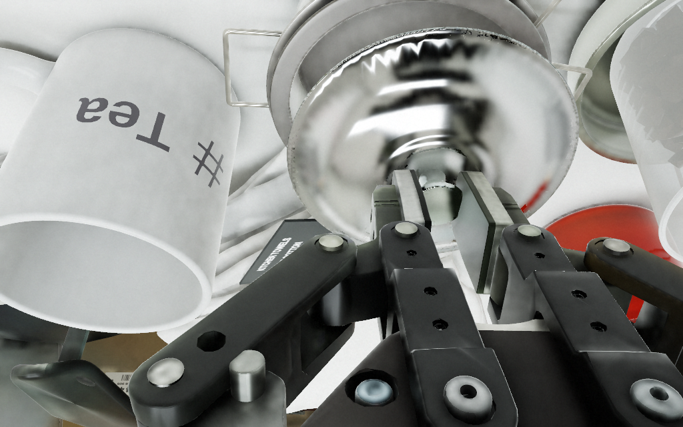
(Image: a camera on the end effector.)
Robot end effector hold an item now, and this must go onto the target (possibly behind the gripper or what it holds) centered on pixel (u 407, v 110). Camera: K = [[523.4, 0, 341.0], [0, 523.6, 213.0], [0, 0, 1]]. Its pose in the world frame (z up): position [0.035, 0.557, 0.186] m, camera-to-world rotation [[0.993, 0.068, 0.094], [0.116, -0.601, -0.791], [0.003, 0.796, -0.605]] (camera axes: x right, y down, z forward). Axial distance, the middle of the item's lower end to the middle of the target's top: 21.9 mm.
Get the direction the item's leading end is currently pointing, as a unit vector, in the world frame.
[0.02, -0.12, -0.99]
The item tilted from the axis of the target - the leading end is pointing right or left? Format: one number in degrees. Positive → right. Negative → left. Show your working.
Leading end at [429, 162]
20 mm back along its center line: [436, 203]
If it were straight, that would be at [435, 208]
The difference has a component of 1.4 px right
At about 3.23 px/mm, that's 1.4 / 3.23 = 0.4 mm
Its back end leans asin(0.4 / 20) = 1° that way, so its leading end points left
Answer: -1
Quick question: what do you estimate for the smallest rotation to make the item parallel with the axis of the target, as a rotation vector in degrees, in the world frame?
[7, 1, 0]
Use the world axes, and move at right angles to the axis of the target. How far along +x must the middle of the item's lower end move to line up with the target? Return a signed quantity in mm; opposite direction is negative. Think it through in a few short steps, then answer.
Move right ≈ -5.2 mm, along [0.95, 0.32, 0.00]
Move to the far side ≈ -4.8 mm, along [0.32, -0.95, 0.00]
x: -5.2 × 0.95 + -4.8 × 0.32 = -6.5 mm
Answer: -6.5
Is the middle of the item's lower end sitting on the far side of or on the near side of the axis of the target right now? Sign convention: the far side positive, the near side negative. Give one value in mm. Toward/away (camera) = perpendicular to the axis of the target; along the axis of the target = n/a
+4.8
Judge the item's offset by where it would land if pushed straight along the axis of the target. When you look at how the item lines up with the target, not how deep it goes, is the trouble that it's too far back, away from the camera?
Yes
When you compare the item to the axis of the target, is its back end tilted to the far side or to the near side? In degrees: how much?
7° to the near side
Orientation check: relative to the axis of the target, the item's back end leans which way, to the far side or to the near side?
Near side
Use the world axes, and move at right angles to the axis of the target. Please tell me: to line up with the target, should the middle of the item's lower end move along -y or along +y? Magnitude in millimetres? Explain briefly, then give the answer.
Move right ≈ -5.2 mm, along [0.95, 0.32, 0.00]
Move to the far side ≈ -4.8 mm, along [0.32, -0.95, 0.00]
y: -5.2 × 0.32 + -4.8 × -0.95 = 2.9 mm
Answer: 2.9 mm +y
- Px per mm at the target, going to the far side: 2.1
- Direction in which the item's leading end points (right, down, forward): [0.00, -0.72, 0.70]
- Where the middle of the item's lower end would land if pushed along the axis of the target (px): [423, 117]
